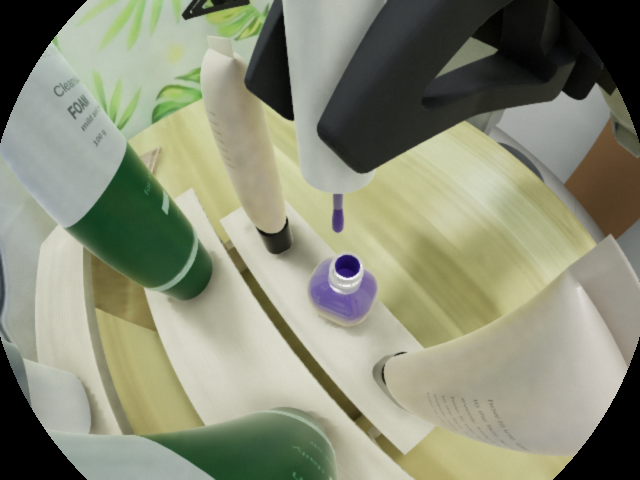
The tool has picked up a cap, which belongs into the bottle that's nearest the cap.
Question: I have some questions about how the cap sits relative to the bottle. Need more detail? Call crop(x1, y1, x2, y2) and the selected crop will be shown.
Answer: crop(250, 150, 420, 320)
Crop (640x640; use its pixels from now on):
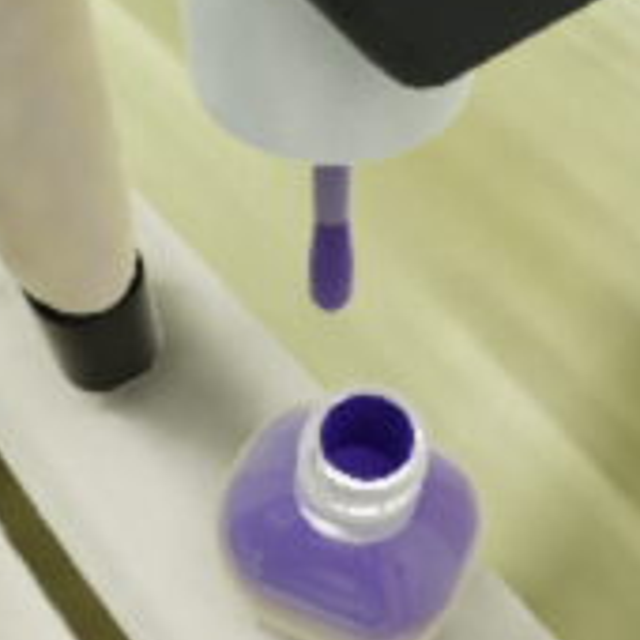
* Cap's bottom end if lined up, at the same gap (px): (379,372)
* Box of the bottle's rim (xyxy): [320, 394, 413, 479]
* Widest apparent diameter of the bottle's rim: 93 px
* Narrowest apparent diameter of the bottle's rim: 85 px
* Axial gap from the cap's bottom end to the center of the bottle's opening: 12.7 mm
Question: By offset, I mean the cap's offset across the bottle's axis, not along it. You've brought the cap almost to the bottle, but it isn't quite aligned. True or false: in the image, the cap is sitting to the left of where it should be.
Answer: True
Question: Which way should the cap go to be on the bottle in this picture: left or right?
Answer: right
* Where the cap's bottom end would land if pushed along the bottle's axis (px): (325,369)
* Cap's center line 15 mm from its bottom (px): (331,190)
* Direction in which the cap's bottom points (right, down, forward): [0.06, 0.48, 0.87]
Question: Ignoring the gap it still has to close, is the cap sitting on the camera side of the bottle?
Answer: No
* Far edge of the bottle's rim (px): (371,394)
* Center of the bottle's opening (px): (367,436)
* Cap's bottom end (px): (330,298)
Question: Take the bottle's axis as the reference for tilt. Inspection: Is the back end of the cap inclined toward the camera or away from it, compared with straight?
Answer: The back end is inclined 2° toward the camera.
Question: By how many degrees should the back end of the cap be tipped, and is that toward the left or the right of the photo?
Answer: 2°, toward the right.
